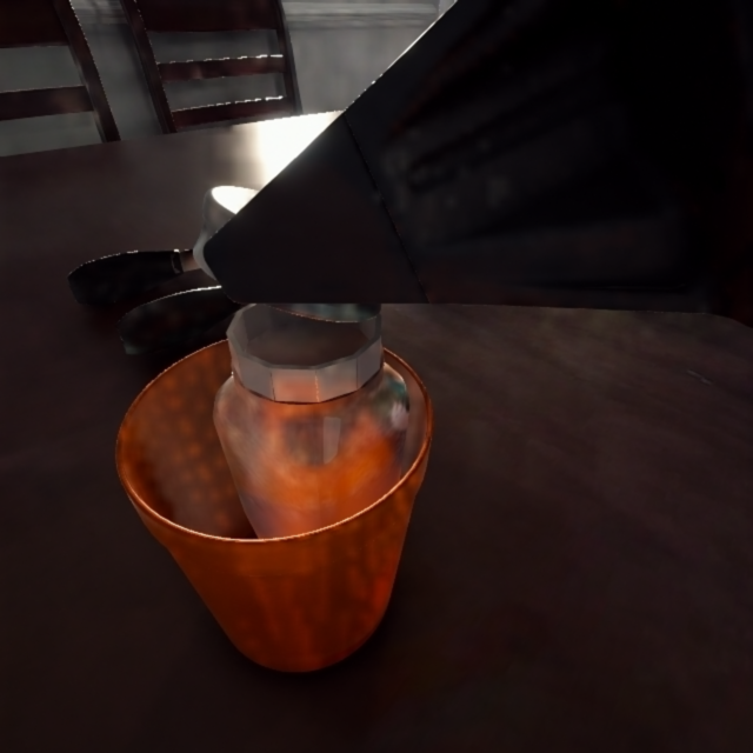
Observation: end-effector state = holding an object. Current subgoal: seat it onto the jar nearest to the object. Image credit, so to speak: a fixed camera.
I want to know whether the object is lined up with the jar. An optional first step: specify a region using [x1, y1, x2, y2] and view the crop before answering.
[100, 200, 410, 510]
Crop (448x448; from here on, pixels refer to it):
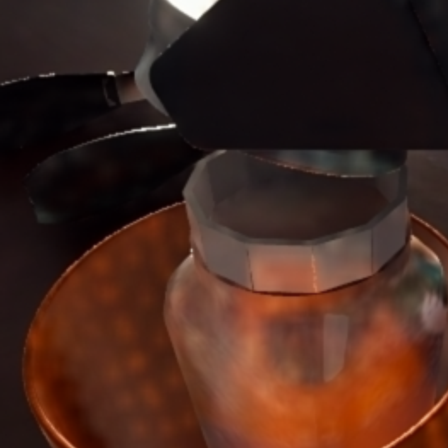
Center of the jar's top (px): [298, 179]
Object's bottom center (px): [278, 113]
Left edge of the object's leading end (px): [135, 72]
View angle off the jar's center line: 58°
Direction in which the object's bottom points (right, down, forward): [-0.34, 0.84, 0.43]
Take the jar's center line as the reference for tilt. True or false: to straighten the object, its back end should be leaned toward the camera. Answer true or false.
true
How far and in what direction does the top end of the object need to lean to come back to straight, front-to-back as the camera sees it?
8° toward the camera
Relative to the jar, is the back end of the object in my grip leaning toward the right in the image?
Yes
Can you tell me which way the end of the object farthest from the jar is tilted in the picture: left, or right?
Right
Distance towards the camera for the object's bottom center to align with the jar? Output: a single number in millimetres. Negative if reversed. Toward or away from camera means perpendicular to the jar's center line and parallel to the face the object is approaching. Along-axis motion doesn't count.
2.9
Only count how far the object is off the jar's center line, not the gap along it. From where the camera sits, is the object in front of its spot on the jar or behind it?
behind
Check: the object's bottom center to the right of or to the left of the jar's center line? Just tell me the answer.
Left
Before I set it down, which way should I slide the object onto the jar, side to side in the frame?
Right
